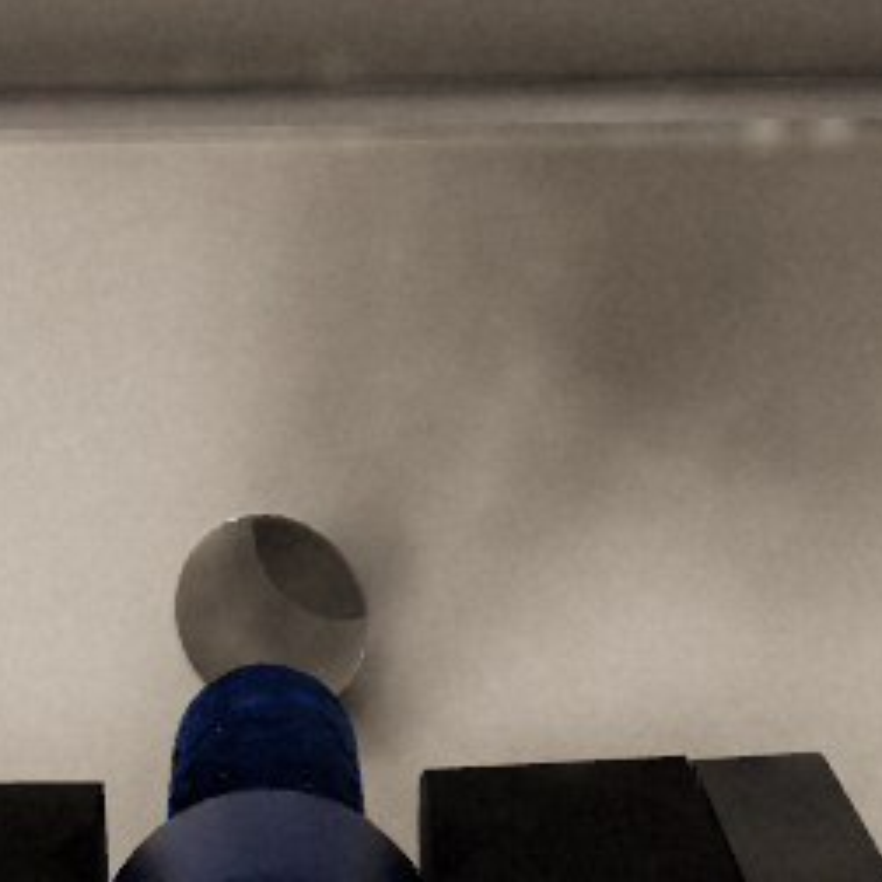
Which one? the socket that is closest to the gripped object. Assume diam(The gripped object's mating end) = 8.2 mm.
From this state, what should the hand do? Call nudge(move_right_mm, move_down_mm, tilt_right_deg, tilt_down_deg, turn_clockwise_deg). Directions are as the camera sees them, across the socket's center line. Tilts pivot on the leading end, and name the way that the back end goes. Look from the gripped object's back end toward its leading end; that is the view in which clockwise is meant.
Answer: nudge(-0.6, -4.9, -15, 1, 0)
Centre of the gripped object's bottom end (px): (264, 752)
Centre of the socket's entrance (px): (269, 616)
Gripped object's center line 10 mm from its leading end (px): (266, 846)
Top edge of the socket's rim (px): (269, 516)
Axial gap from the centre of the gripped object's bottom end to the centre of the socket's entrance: 3 mm
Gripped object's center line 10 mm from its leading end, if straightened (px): (202, 844)
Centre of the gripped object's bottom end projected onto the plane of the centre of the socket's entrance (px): (283, 726)
